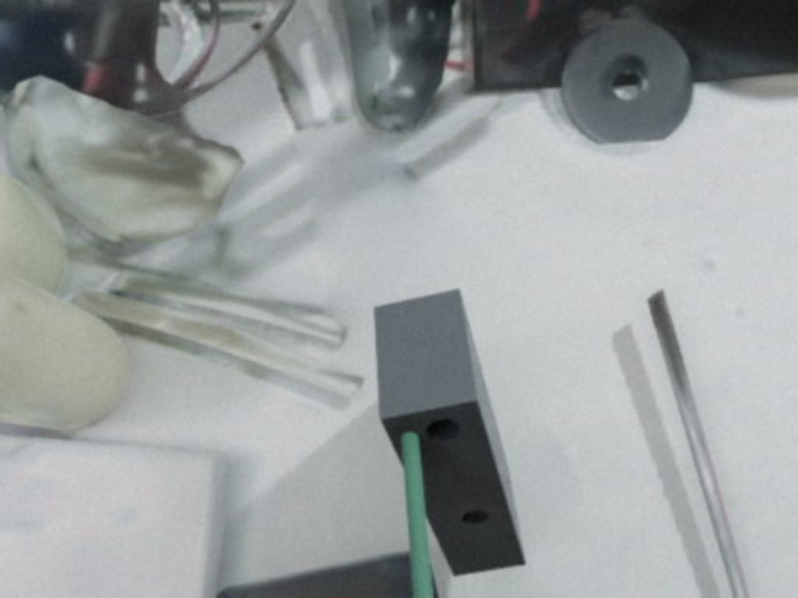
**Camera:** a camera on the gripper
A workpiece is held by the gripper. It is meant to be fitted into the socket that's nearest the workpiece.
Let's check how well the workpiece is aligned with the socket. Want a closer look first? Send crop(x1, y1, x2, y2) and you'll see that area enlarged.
crop(320, 350, 490, 520)
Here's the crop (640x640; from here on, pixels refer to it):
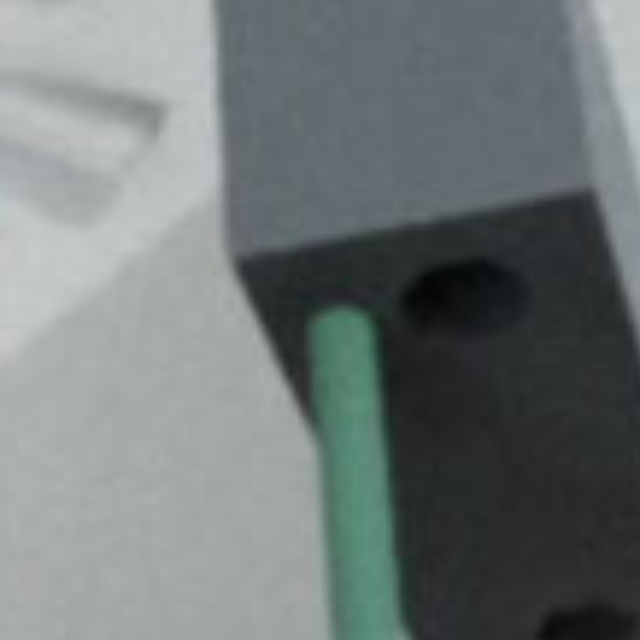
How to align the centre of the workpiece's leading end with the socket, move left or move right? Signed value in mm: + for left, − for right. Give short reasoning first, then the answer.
Leading end at x=341, y=327, socket at x=466, y=302
Gap along the axis ≈ 0.6 mm
Pushed straight in, it lands at x=341, y=319
Its miss has a component of 126.2 px left
Scale that way ≈ 14.13 px/mm
Offset = 126.2 / 14.13 = 8.9 mm
Final answer: -8.9
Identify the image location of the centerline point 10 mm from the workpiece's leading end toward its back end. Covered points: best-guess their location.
x=351, y=451
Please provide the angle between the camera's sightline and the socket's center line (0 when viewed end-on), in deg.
56
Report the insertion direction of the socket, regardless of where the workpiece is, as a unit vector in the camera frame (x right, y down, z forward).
[-0.06, -0.72, 0.69]
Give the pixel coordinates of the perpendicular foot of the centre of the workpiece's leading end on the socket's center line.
x=467, y=309
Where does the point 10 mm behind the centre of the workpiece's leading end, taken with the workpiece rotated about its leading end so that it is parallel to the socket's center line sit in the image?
x=351, y=450
